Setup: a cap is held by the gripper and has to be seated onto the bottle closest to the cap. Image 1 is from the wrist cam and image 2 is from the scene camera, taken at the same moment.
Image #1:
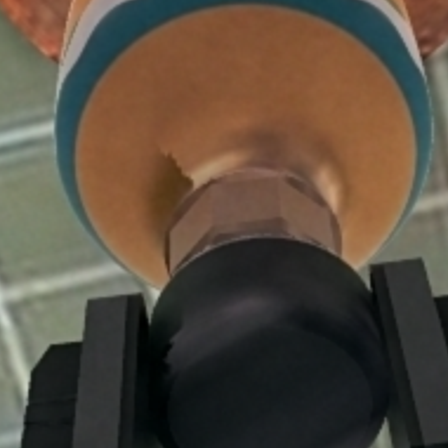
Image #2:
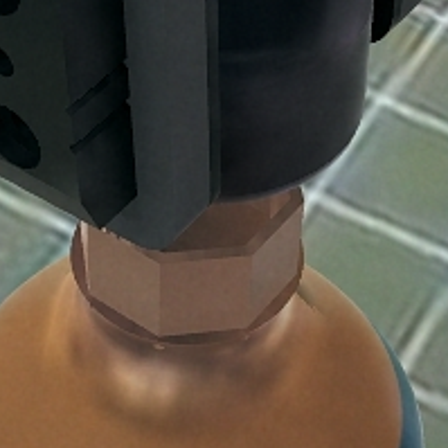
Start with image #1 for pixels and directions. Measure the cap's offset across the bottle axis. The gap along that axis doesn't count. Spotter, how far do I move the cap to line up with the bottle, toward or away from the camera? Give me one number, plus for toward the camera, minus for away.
-3.0 mm
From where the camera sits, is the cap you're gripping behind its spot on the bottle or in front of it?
In front
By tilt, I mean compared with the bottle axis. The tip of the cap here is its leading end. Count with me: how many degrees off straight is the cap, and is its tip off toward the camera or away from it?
4 degrees, toward the camera.
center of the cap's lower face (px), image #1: (263, 322)
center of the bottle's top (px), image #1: (257, 292)
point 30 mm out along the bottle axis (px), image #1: (267, 423)
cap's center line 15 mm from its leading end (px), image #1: (269, 396)
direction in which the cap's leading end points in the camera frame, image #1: [-0.07, -0.49, 0.87]
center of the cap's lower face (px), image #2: (213, 109)
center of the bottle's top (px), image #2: (189, 178)
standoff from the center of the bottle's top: 12.4 mm
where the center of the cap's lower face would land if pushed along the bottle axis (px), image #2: (208, 195)
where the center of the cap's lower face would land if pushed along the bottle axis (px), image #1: (259, 273)
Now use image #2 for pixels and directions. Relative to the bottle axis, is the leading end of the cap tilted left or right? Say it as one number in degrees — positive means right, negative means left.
3
